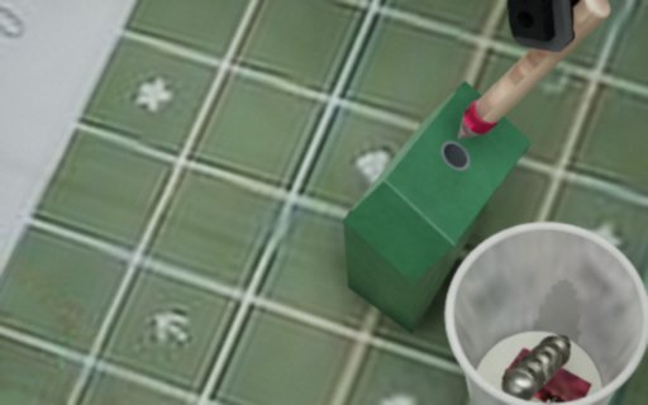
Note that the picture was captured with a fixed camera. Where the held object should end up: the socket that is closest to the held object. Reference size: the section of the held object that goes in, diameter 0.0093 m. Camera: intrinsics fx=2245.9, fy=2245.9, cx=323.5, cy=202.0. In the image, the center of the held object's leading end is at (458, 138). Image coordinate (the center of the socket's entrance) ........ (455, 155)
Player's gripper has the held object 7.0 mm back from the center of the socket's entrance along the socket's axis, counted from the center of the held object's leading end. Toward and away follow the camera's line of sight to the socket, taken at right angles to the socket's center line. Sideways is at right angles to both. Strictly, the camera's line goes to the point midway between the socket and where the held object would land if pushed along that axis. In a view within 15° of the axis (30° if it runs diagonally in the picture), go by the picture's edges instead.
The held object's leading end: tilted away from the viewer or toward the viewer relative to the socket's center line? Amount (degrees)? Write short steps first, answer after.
If it were straight, the held object would be seen about 47° from end-on
It's seen about 47° from end-on
Its back end leans 47 - 47 = 0°
Answer: 0°
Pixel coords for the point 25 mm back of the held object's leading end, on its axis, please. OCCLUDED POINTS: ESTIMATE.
(494, 103)
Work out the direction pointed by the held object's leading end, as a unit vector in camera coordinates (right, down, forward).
[-0.49, 0.49, 0.73]
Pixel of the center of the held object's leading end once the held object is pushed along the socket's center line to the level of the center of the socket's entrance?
(448, 147)
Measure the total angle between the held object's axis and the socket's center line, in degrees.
0
